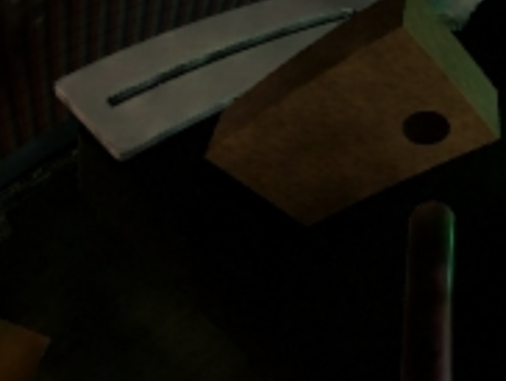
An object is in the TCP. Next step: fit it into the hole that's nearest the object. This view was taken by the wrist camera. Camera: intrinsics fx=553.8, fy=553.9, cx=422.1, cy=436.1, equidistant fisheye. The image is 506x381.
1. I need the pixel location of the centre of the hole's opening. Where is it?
(425, 128)
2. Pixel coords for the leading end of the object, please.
(432, 210)
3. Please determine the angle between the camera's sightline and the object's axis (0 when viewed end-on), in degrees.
55°
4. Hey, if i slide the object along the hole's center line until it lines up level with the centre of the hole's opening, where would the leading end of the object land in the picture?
(436, 139)
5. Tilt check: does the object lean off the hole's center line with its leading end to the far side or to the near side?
near side
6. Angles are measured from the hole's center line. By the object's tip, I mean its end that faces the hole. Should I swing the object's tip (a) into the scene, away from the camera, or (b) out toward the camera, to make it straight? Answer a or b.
a
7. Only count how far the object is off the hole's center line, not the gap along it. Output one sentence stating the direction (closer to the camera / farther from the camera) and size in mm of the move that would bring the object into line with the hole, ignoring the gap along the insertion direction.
Move it 3 mm closer to the camera.
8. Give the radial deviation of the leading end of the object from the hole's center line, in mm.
4 mm
